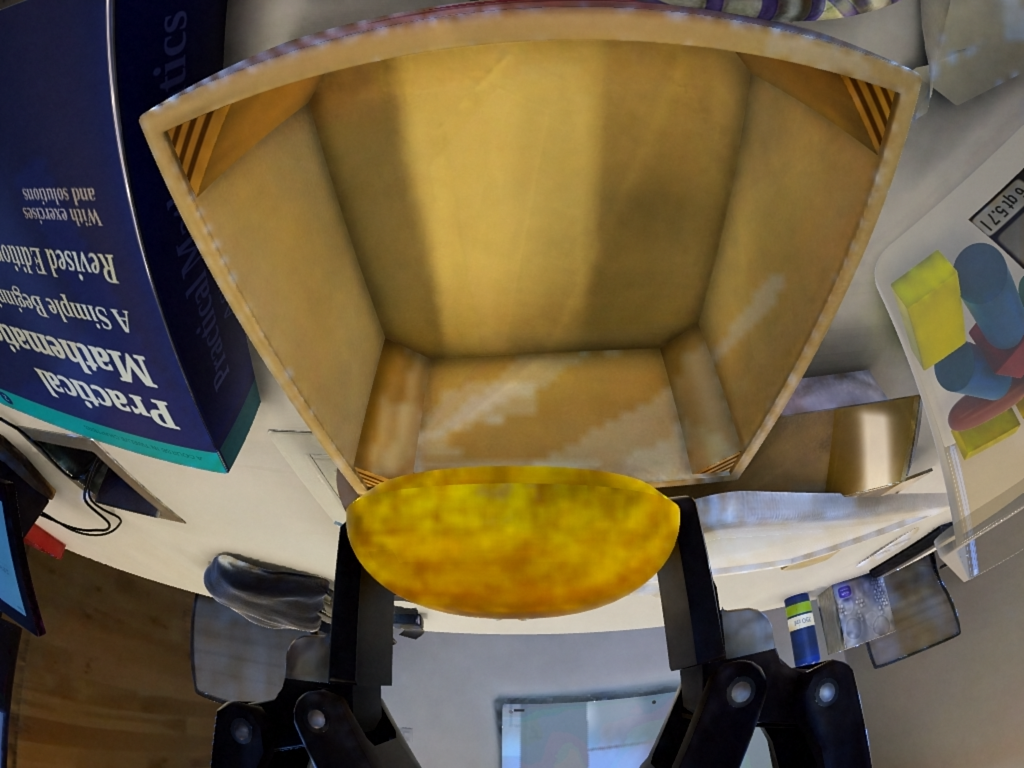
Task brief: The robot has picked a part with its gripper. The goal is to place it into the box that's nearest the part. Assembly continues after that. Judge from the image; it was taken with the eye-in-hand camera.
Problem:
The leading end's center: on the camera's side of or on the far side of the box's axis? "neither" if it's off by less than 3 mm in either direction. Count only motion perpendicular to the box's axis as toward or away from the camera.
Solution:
Far side
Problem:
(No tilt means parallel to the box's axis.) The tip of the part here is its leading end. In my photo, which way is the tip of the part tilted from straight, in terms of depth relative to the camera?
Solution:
Toward the camera
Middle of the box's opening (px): (546, 355)
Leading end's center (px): (512, 510)
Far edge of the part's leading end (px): (517, 535)
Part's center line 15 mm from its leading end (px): (512, 578)
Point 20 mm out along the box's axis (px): (551, 436)
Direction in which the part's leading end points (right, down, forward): [0.00, -0.88, 0.48]
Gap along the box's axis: 24 mm
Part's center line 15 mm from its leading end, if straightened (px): (512, 575)
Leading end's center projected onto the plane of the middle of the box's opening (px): (513, 420)
